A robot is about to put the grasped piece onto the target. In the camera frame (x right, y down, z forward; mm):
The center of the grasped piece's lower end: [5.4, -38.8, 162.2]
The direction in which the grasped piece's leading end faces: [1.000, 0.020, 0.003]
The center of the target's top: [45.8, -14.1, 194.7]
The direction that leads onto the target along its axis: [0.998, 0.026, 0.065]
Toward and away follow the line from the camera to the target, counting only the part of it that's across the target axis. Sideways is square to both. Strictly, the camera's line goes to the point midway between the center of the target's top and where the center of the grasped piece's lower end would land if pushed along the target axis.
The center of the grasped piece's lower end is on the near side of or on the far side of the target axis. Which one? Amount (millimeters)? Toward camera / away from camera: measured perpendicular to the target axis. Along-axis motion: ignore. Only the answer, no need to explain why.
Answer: near side, 26 mm
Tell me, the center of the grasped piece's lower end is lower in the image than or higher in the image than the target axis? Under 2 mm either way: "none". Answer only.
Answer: higher
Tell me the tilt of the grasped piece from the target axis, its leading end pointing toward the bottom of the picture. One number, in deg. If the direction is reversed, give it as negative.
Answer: -1
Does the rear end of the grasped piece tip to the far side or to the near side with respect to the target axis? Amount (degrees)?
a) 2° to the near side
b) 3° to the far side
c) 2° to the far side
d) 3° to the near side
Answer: b
